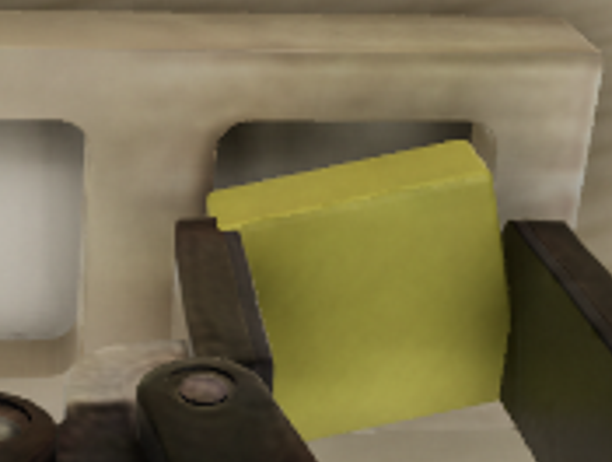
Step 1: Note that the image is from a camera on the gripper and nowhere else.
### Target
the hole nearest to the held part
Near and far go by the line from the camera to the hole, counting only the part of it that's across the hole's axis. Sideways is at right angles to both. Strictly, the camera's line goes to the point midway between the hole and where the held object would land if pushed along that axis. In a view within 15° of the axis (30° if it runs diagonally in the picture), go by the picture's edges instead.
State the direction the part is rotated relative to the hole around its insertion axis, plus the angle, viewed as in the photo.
counterclockwise, 14°
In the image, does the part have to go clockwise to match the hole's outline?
Yes.
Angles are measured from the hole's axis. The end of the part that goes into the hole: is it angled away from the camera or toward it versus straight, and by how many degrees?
Away from the camera, 3°
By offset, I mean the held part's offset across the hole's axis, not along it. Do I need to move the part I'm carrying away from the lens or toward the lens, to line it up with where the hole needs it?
I need to move it away from the lens.
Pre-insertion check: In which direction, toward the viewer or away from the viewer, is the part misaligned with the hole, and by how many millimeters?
Toward the viewer, 1.6 mm
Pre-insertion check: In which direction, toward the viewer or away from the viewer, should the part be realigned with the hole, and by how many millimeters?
Away from the viewer, 1.6 mm
